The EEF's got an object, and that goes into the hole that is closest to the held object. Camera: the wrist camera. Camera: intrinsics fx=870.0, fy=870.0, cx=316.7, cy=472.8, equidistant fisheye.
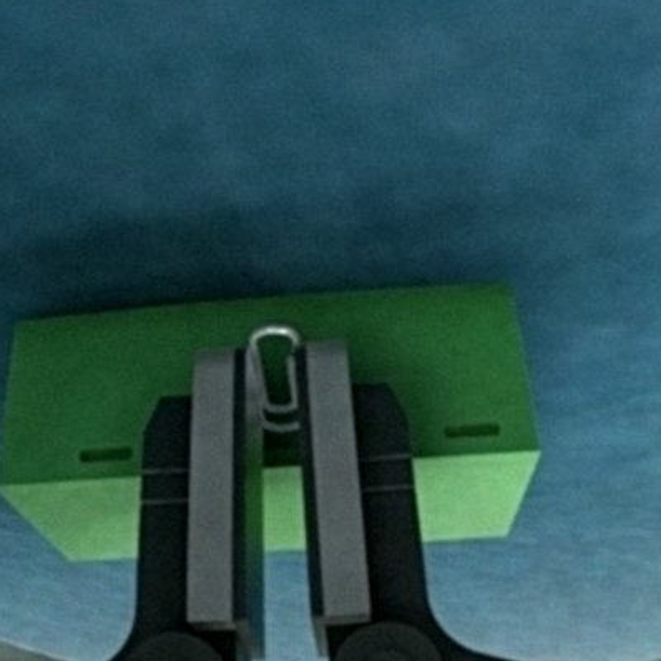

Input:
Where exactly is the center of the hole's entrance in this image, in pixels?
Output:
[286, 442]
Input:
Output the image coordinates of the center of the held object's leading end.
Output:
[284, 429]
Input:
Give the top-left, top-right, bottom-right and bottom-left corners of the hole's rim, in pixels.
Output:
[257, 438], [314, 434], [314, 446], [258, 450]
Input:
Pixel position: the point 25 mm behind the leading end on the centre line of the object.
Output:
[270, 343]
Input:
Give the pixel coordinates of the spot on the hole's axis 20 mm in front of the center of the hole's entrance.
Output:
[271, 378]
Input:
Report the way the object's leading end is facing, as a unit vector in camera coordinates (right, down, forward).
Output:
[0.04, 0.40, 0.92]
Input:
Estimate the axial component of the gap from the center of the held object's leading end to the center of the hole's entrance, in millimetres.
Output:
0.2 mm
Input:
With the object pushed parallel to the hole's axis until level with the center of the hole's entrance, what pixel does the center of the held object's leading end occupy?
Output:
[284, 429]
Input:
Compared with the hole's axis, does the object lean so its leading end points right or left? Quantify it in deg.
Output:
Left, 1°
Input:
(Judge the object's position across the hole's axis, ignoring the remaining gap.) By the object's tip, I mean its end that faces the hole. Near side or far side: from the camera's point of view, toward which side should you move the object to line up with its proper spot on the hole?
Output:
Near side
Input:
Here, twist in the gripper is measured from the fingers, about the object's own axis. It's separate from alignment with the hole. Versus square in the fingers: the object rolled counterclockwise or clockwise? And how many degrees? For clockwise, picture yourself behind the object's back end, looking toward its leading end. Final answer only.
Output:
0°
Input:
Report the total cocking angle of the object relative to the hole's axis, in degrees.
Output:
1°
